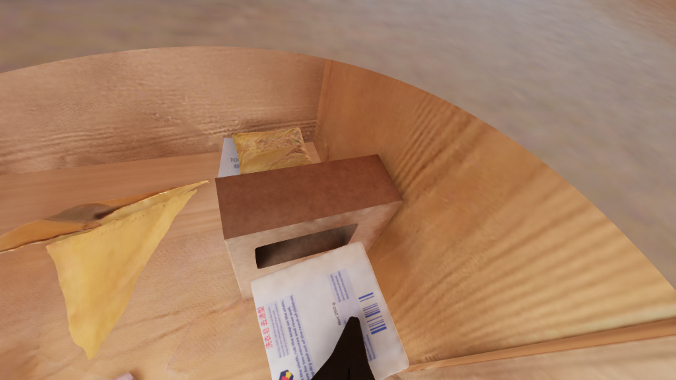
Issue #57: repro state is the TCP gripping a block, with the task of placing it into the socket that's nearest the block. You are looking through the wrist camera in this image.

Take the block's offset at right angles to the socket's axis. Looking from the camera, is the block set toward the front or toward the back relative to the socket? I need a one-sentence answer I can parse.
It is set toward the front.
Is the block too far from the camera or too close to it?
Too close to the camera, by 12 mm.
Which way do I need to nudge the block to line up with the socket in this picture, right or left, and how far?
Right, 2 mm
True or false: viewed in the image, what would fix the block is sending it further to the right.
True
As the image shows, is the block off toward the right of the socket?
No
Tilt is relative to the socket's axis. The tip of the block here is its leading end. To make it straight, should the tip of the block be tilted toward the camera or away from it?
The tip should be tilted 8.3° away from the camera.
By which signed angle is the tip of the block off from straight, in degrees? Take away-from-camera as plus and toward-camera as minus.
-8.3°
